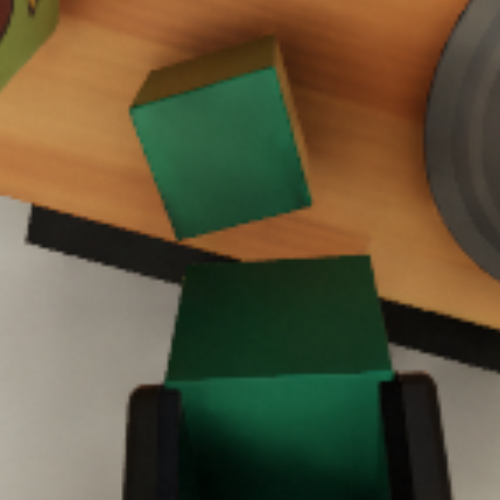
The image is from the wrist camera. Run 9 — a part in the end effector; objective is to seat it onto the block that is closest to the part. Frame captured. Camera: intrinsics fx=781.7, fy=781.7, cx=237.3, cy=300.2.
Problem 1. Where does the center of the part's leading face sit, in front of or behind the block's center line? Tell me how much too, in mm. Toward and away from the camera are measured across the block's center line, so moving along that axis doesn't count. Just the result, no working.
16.8 mm behind

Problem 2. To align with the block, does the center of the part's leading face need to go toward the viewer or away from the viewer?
toward

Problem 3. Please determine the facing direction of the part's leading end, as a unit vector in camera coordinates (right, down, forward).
[0.04, -0.55, 0.83]

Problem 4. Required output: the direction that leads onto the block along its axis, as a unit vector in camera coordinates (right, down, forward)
[0.05, -0.50, 0.86]

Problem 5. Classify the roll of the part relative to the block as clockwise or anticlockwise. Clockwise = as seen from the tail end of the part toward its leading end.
clockwise

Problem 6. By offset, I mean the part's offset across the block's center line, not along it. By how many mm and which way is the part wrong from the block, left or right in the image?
13.2 mm right

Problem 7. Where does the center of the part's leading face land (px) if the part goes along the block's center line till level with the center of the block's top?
(282, 241)

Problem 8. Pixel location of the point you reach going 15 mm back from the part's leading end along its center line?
(283, 389)

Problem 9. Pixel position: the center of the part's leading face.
(282, 332)

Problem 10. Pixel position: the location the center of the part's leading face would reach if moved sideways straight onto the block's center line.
(208, 236)

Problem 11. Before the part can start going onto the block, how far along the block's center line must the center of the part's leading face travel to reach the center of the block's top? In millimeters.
34.9 mm

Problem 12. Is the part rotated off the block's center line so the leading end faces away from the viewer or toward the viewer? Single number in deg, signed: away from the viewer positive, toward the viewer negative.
-3

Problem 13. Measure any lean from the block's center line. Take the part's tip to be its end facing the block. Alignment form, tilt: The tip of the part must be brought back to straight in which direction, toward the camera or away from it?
The tip must be brought back 3° away from the camera.

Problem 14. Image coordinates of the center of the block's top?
(222, 159)

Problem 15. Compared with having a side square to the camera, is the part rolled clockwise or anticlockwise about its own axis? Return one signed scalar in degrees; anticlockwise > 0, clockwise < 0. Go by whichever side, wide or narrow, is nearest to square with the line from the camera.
3

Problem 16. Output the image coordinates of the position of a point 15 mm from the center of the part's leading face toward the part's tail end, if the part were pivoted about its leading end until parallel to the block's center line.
(283, 385)

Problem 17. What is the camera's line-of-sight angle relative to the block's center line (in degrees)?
20

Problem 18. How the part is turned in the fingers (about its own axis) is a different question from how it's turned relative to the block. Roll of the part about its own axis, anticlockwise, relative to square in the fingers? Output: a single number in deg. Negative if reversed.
0
